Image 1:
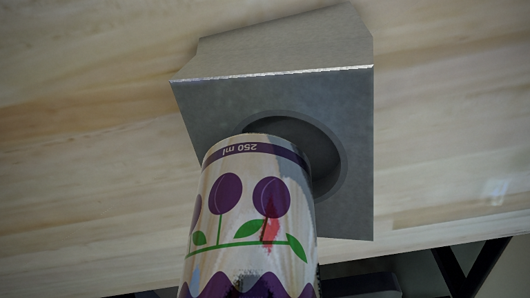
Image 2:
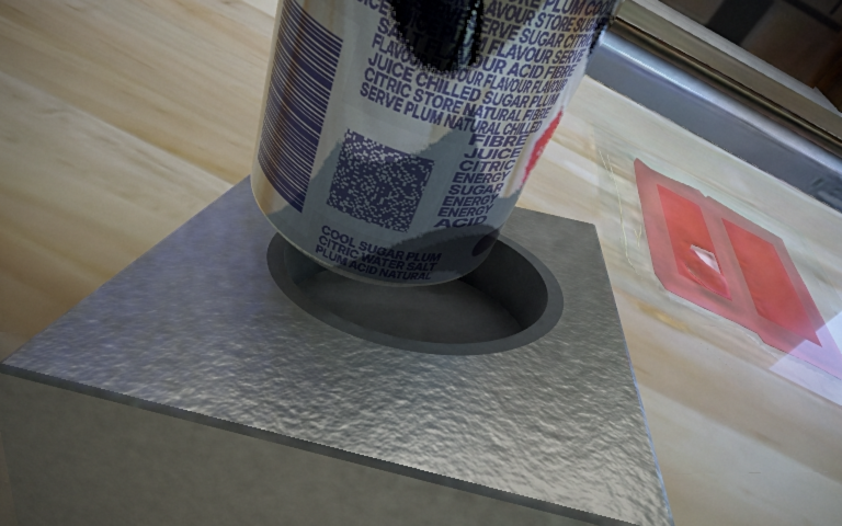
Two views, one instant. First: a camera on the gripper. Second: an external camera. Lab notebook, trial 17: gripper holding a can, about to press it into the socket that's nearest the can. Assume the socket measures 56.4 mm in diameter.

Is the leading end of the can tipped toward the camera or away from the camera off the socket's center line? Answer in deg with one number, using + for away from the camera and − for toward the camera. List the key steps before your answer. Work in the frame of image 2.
If it were straight, the can would be seen about 67° from end-on
It's seen about 53° from end-on
Its rear end leans 67 - 53 = 14° toward the camera, so its leading end points away from the camera
So: +14

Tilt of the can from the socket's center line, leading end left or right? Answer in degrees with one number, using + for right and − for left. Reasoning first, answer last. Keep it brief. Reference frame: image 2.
Leading end at [372, 212]
30 mm back along its center line: [414, 91]
If it were straight, that would be at [394, 73]
The difference has a component of 23.8 px right
At about 5.26 px/mm, that's 23.8 / 5.26 = 4.5 mm
Its rear end leans asin(4.5 / 30) = 9° that way, so its leading end points left
So: -9

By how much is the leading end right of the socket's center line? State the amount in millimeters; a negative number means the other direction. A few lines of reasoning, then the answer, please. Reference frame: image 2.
Leading end at [372, 212], socket at [418, 264]
Gap along the axis ≈ 7.1 mm
Pushed straight in, it lands at [367, 241]
Its miss has a component of 53.7 px left
Scale that way ≈ 4.58 px/mm
Offset = 53.7 / 4.58 = 11.7 mm
So: -11.7

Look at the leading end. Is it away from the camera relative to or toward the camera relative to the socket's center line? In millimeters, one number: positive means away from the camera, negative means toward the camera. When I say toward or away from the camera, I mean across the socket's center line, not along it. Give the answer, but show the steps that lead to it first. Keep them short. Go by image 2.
Image 2: leading end at [372, 212], socket at [418, 264]
Image 1: leading end at [256, 163], socket at [285, 162]
Let g be the gap along the axis, d the offset away from image 2's camera, and s the offset to the right in image 2
s ≈ -11.7 mm
In image 2 it looks 9.2 mm out along the axis: 0.89 g + 0.46 d + 0.02 s = 9.2
In image 1 it looks 4.4 mm out along the axis: 0.65 g - 0.67 d - 0.37 s = 4.4
Solving: g = 7.1 mm, d = 6.8 mm
So: +6.8
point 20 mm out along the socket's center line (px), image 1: [276, 189]
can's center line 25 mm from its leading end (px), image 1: [254, 205]
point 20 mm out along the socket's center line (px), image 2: [435, 177]
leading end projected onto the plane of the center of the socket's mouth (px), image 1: [260, 154]
